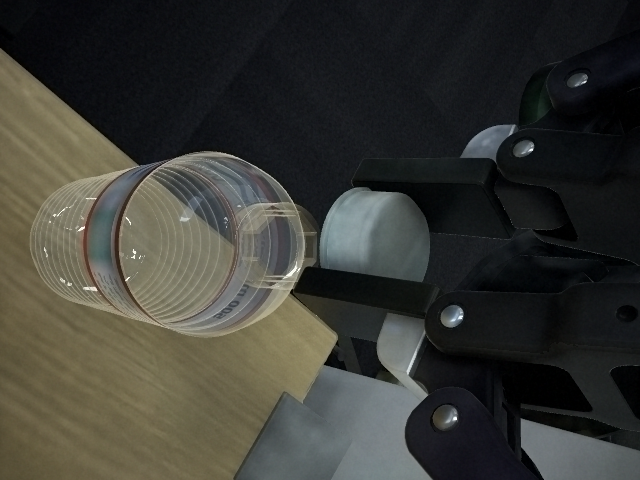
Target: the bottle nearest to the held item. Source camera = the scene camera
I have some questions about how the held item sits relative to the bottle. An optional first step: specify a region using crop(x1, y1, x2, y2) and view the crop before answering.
crop(210, 110, 460, 360)
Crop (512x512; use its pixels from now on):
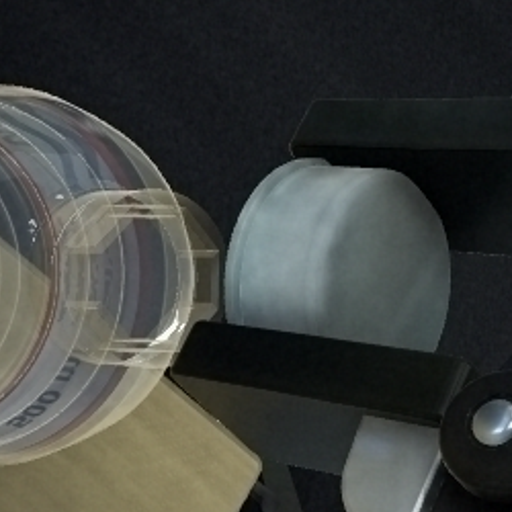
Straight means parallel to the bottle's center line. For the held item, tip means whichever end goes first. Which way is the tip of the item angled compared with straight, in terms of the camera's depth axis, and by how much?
Toward the camera, 11.3°
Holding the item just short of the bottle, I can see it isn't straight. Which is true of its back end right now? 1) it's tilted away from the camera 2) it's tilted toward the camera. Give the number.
1
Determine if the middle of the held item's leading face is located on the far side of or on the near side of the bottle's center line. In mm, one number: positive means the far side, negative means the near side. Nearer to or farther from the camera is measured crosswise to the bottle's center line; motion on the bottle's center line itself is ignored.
-0.5
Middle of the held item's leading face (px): [305, 279]
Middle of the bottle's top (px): [158, 278]
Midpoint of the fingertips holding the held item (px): [282, 276]
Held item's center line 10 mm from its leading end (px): [372, 285]
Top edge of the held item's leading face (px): [313, 158]
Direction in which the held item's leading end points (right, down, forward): [-0.73, -0.06, 0.68]
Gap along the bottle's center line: 33.2 mm
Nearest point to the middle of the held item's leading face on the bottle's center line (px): [309, 282]
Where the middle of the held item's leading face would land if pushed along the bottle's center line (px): [155, 276]
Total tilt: 11.7°
